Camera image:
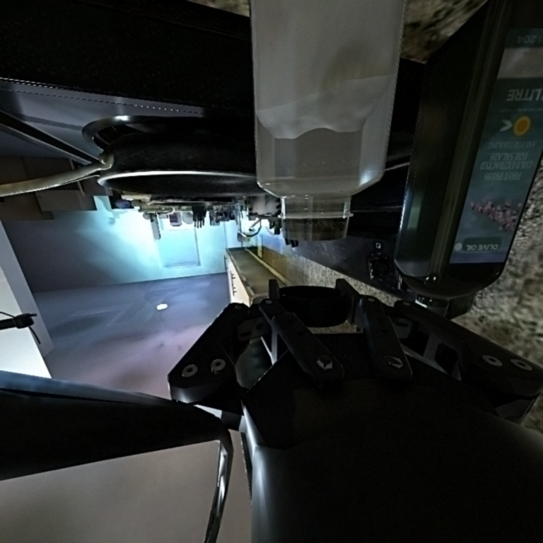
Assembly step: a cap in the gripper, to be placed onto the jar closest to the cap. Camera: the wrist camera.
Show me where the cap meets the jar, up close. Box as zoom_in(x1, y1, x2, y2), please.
zoom_in(240, 200, 390, 350)
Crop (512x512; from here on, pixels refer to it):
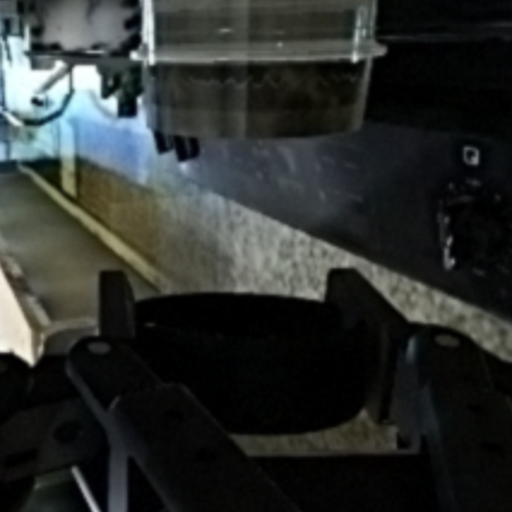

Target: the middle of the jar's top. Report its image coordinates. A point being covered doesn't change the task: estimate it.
(250, 124)

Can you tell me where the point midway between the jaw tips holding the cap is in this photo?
(223, 302)

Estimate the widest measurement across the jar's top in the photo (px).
214

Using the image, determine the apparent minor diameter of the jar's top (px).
26

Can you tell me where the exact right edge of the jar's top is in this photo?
(361, 125)

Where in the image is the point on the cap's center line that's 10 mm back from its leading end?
(239, 354)

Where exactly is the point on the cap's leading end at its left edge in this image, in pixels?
(123, 306)

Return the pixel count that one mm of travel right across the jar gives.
4.4

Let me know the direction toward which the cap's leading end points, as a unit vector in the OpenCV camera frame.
[0.00, -1.00, -0.09]

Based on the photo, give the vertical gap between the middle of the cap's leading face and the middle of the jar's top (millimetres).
40.5

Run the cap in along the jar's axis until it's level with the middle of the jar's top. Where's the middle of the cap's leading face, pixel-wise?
(247, 133)

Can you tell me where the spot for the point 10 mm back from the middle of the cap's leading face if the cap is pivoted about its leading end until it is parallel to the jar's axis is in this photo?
(238, 350)

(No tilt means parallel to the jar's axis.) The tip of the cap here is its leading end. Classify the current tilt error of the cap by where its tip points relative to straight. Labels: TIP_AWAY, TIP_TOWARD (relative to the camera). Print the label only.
TIP_AWAY

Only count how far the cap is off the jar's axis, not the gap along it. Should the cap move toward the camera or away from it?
away

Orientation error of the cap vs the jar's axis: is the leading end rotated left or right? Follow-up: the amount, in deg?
1 degree left
